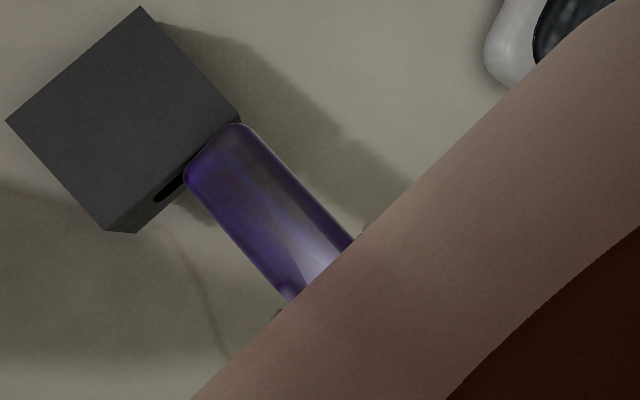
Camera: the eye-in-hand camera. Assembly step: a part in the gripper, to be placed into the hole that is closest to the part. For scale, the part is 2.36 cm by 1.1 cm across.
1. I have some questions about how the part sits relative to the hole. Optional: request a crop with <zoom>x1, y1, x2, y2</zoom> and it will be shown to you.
<zoom>50, 10, 350, 310</zoom>
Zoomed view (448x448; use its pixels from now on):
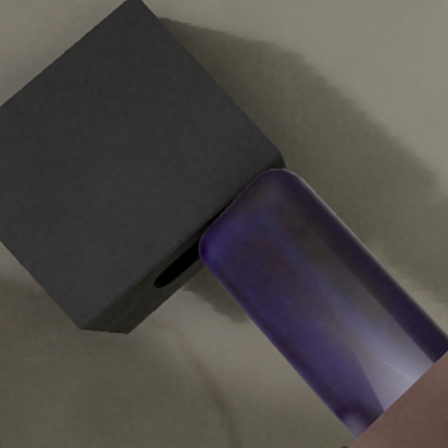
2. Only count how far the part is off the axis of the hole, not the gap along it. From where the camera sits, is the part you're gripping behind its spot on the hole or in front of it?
In front
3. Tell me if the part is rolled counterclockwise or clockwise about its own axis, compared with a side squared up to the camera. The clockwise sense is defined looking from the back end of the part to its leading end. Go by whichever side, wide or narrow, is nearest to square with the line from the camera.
Counterclockwise
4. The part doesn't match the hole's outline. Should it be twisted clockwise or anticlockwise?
clockwise
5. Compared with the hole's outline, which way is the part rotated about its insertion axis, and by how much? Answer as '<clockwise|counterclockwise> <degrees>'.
counterclockwise 14
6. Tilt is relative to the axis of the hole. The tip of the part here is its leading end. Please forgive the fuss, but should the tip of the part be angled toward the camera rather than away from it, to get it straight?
Yes
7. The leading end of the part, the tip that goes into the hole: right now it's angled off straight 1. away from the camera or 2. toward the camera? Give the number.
1
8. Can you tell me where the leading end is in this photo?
(237, 204)
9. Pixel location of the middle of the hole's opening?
(206, 243)
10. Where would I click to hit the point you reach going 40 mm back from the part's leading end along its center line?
(382, 365)
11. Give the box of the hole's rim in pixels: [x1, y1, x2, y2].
[152, 197, 256, 288]
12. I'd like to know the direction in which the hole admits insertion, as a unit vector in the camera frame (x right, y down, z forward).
[-0.68, -0.74, 0.03]
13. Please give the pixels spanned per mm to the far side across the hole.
1.1
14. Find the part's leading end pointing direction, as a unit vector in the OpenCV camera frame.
[-0.66, -0.71, 0.22]
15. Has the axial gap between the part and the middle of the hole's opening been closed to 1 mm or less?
Yes
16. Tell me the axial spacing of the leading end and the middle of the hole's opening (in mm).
0.8 mm
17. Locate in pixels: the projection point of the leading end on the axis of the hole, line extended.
(208, 245)
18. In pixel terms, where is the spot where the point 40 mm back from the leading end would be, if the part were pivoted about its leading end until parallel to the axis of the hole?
(385, 366)
